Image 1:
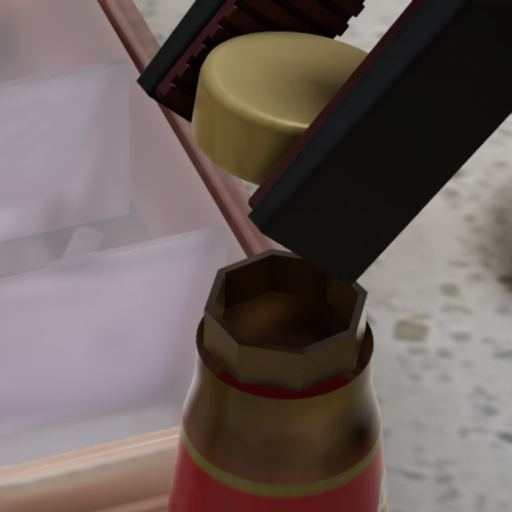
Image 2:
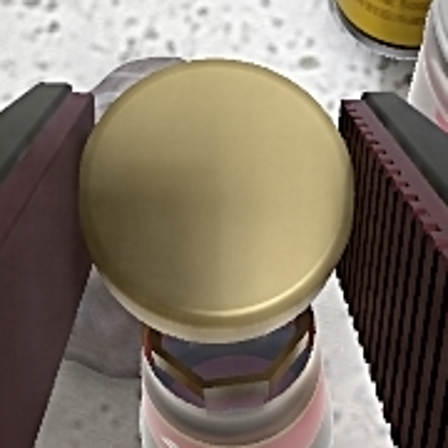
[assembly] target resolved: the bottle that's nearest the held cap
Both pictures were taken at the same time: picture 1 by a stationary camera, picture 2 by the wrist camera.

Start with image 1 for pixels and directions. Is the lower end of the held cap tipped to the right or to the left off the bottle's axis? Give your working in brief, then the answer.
Lower end at [293, 142]
10 mm back along its center line: [302, 88]
If it were straight, that would be at [295, 91]
The difference has a component of 7.1 px to the right
At about 6.26 px/mm, that's 7.1 / 6.26 = 1.1 mm
Its rear end leans asin(1.1 / 10) = 6° that way, so its lower end points to the left
Final answer: left
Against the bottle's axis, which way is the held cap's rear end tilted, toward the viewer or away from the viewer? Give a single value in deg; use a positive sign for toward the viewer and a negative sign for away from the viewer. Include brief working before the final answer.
Lower end at [293, 142]
10 mm back along its center line: [302, 88]
If it were straight, that would be at [295, 91]
The difference has a component of 4.7 px away from the viewer
At about 3.67 px/mm, that's 4.7 / 3.67 = 1.3 mm
Its rear end leans asin(1.3 / 10) = 7° that way, so its lower end points toward the viewer
Final answer: -7
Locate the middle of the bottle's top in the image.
[286, 300]
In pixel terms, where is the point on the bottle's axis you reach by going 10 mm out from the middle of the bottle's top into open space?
[288, 254]
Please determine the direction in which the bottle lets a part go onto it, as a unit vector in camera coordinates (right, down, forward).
[0.01, 0.76, 0.65]
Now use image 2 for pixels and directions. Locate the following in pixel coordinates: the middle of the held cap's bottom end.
[215, 217]
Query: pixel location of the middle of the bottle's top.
[226, 309]
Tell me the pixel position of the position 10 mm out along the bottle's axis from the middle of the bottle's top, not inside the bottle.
[224, 286]
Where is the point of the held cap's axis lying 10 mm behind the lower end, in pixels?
[216, 191]
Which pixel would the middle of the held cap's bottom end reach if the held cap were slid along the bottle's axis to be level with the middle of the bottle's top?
[224, 308]
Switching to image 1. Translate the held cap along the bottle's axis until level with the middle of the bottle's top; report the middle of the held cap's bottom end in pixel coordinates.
[286, 301]
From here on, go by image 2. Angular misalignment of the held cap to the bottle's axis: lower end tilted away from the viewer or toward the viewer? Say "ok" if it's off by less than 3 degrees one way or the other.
away
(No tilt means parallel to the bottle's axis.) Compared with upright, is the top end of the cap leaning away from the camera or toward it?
toward
